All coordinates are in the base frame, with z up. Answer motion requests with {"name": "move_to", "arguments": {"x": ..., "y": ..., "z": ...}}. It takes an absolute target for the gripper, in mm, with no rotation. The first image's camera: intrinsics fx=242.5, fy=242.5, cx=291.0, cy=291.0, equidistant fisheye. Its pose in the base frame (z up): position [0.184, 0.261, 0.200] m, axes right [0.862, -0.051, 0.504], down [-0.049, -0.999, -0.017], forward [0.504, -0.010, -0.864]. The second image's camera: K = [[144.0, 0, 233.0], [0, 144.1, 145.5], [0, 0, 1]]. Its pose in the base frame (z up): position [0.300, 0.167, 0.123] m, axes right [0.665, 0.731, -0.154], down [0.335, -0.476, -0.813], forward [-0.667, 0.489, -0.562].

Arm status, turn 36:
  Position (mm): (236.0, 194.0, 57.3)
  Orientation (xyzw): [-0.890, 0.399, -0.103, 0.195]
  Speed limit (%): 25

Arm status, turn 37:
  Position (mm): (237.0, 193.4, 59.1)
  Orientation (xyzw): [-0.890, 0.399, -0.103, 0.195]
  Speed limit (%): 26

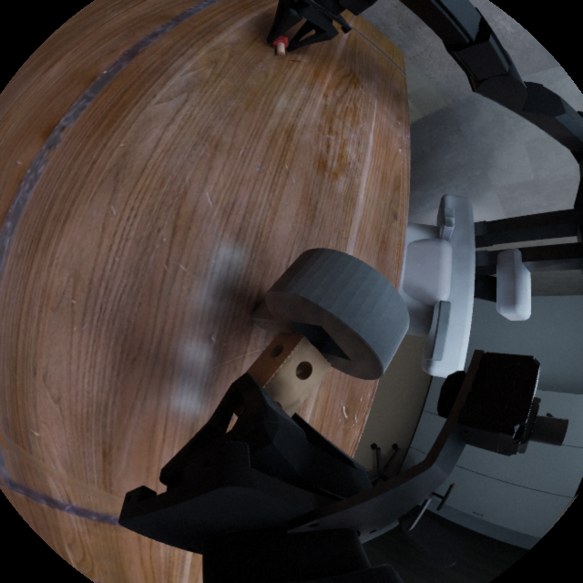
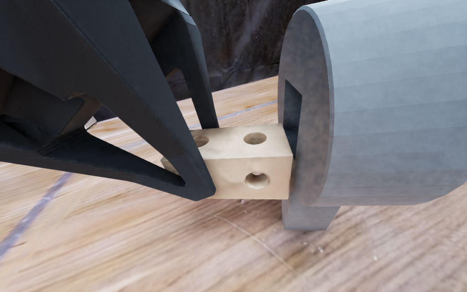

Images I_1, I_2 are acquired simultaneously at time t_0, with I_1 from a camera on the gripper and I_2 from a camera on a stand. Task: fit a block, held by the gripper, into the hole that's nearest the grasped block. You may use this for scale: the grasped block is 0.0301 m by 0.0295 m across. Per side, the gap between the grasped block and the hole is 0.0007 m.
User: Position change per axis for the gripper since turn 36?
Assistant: (1.0, -0.6, 1.8)
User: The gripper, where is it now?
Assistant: (237.0, 193.4, 59.1)
